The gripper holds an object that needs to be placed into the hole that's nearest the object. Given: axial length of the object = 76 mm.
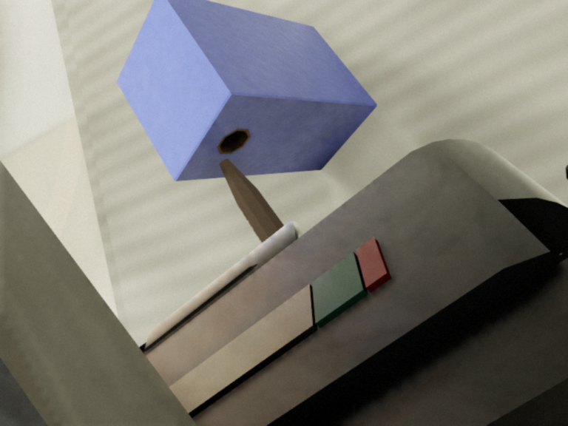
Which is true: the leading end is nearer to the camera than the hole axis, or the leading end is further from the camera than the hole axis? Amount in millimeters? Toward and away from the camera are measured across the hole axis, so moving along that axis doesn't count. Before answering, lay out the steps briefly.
Leading end at (223, 161), hole at (234, 141)
Gap along the axis ≈ 3.0 mm
Pushed straight in, it lands at (217, 153)
Its miss has a component of 1.0 px further from the camera
Scale that way ≈ 1.9 px/mm
Offset = 1.0 / 1.9 = 0.5 mm
Answer: further, 0.5 mm
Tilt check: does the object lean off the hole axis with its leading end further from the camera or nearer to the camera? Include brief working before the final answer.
Leading end at (223, 161)
20 mm back along its center line: (264, 221)
If it were straight, that would be at (260, 220)
The difference has a component of 3.3 px further from the camera
At about 1.42 px/mm, that's 3.3 / 1.42 = 2.3 mm
Its rear end leans asin(2.3 / 20) = 7° that way, so its leading end points nearer to the camera
Answer: nearer
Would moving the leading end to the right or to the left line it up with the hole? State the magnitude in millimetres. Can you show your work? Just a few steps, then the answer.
Leading end at (223, 161), hole at (234, 141)
Gap along the axis ≈ 3.0 mm
Pushed straight in, it lands at (217, 153)
Its miss has a component of 19.7 px to the left
Scale that way ≈ 3.74 px/mm
Offset = 19.7 / 3.74 = 5.3 mm
Answer: right, 5.3 mm
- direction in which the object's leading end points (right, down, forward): [-0.55, -0.80, 0.24]
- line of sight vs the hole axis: 60°
